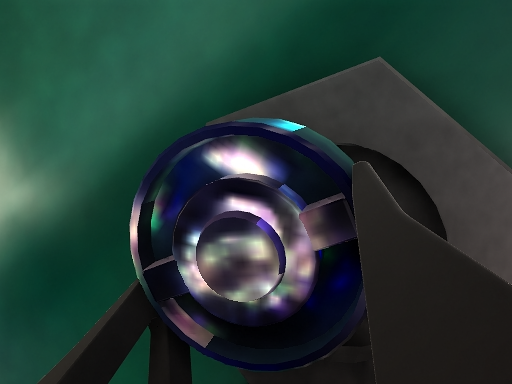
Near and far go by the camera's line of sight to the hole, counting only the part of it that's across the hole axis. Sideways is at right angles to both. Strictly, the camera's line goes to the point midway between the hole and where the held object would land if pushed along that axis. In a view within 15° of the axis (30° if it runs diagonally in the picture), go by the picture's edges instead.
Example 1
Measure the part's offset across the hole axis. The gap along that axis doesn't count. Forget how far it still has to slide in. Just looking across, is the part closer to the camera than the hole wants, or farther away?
farther away
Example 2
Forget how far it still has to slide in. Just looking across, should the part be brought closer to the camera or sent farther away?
closer
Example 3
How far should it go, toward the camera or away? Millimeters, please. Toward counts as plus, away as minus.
+10 mm
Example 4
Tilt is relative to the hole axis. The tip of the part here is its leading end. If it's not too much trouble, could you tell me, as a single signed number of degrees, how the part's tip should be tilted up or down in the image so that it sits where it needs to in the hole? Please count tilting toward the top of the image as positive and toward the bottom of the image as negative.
-11°
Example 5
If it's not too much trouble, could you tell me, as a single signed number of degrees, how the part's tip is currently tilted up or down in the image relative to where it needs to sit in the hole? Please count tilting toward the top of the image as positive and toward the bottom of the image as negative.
+11°
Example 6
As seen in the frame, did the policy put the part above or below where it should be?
Above
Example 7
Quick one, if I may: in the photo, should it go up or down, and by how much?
Down, 13 mm
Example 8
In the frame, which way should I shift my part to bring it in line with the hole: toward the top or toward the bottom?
bottom
